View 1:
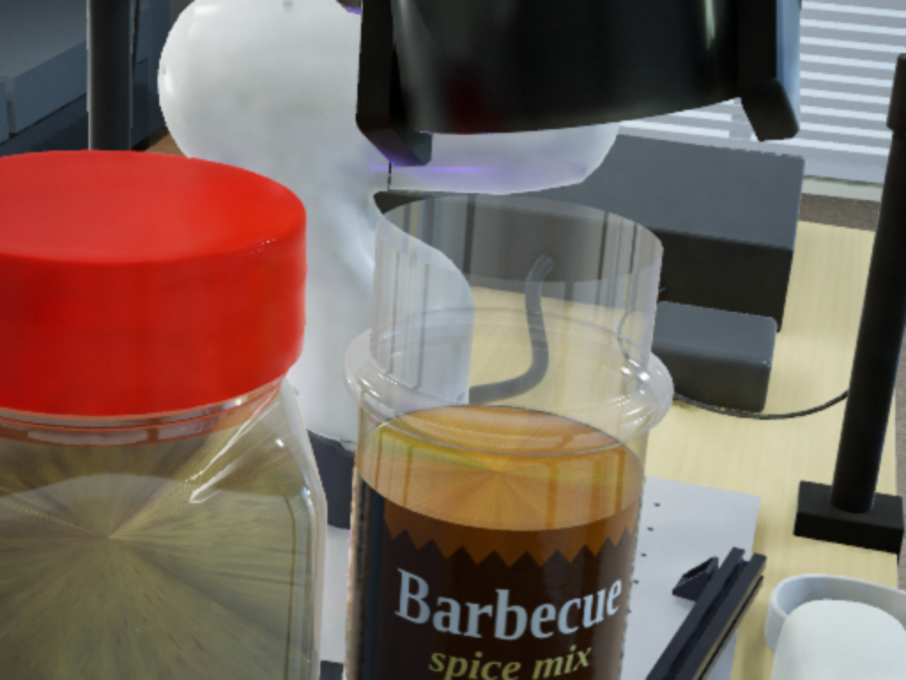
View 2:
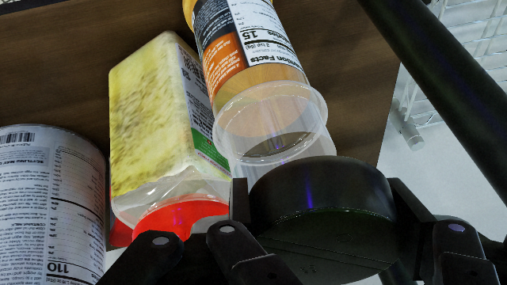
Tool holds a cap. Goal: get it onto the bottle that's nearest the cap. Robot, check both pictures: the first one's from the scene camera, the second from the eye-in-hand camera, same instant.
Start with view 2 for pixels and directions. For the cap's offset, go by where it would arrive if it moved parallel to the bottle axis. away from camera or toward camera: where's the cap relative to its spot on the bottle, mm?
toward camera, 2.2 mm

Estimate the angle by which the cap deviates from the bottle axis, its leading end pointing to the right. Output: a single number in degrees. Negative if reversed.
+11

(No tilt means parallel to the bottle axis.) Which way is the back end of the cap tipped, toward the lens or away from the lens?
Toward the lens

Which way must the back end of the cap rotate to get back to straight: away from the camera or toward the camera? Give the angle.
Away from the camera, 7°

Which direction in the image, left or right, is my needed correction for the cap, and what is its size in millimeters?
Left, 7.5 mm

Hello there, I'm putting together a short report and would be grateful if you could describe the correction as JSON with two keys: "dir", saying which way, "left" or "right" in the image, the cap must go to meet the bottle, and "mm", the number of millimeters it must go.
{"dir": "left", "mm": 7.5}
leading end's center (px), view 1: (579, 104)
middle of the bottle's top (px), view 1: (510, 356)
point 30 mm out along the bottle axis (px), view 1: (525, 179)
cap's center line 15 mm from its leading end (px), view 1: (569, 7)
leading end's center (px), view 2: (317, 201)
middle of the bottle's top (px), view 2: (273, 132)
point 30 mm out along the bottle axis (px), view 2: (291, 185)
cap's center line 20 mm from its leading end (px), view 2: (324, 247)
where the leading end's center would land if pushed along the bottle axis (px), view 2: (287, 123)
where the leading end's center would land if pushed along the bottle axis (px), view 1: (554, 354)
